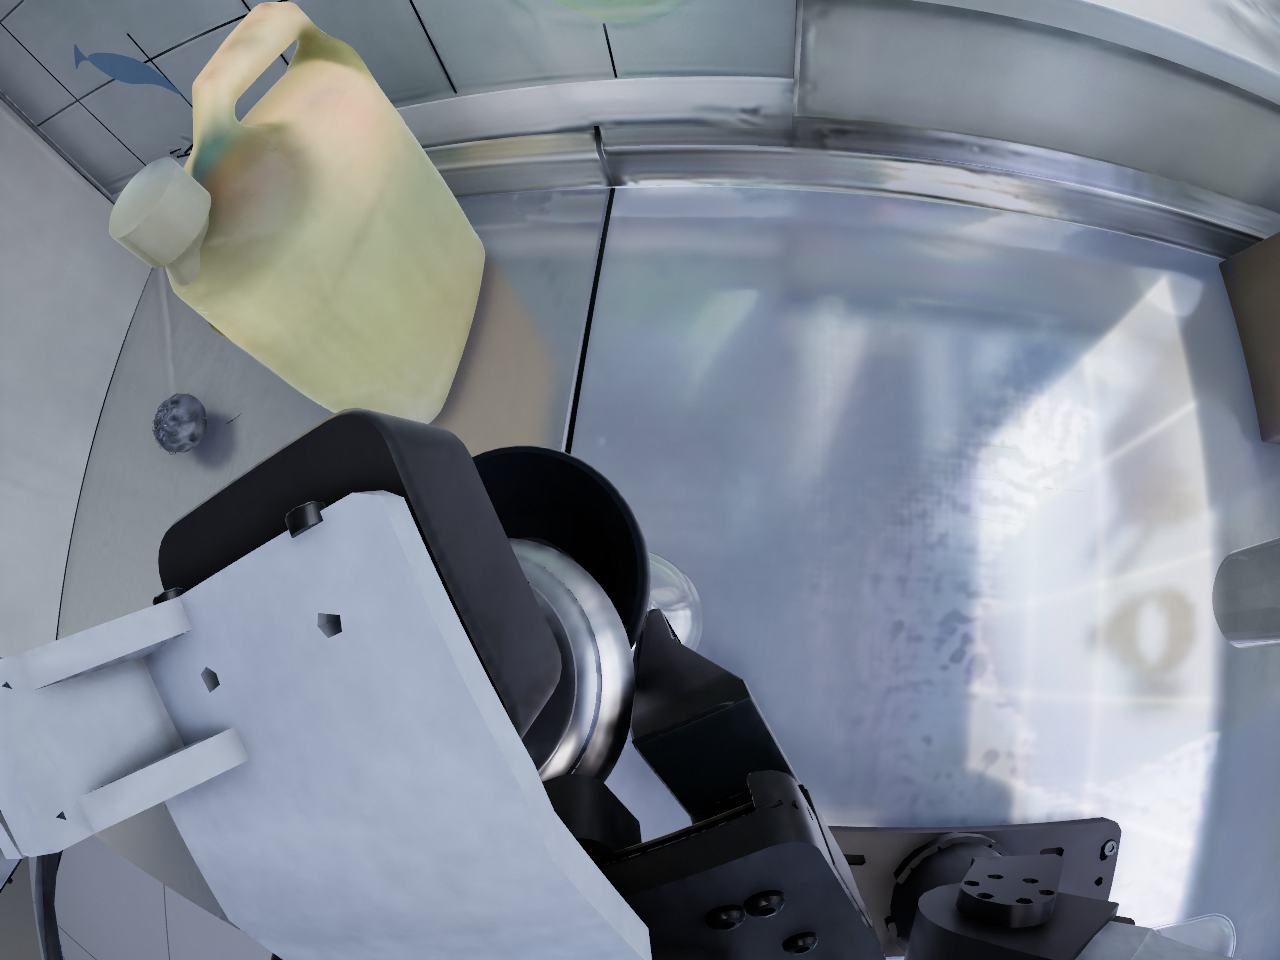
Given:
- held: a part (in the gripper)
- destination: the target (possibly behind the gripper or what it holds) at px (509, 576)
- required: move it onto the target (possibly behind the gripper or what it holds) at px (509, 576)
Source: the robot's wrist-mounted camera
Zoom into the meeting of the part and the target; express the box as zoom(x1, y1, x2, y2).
zoom(130, 180, 910, 960)
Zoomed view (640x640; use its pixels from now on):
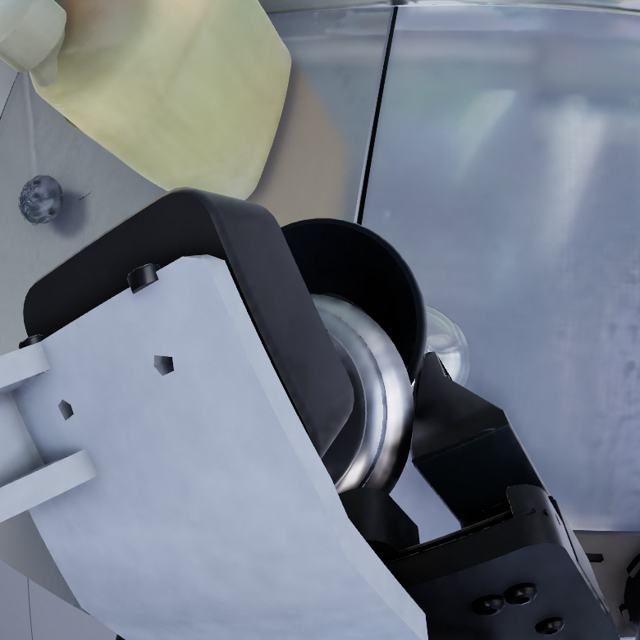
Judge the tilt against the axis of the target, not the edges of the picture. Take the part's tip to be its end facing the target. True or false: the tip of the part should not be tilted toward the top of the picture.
False
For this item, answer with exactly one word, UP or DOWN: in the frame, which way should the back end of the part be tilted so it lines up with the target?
DOWN
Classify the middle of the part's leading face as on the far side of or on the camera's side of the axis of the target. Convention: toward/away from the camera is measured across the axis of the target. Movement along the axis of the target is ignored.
camera's side
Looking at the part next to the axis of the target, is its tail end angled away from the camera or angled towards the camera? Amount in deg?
away, 8°
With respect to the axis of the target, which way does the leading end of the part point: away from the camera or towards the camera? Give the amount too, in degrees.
towards, 8°
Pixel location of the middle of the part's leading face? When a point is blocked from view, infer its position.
[294, 415]
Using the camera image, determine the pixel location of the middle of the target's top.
[311, 325]
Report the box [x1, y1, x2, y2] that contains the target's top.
[213, 215, 425, 440]
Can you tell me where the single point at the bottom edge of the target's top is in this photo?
[299, 439]
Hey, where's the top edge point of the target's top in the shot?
[325, 215]
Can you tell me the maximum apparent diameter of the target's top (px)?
225 px
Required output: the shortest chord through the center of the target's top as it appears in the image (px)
209 px
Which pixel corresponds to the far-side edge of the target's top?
[213, 315]
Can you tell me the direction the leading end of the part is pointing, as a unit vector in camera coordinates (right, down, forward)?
[0.28, 0.37, 0.89]
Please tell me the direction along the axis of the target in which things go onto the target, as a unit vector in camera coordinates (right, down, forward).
[0.16, 0.27, 0.95]
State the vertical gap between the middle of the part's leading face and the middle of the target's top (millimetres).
8.0 mm
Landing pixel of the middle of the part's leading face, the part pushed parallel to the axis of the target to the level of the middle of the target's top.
[305, 414]
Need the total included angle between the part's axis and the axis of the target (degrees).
10°
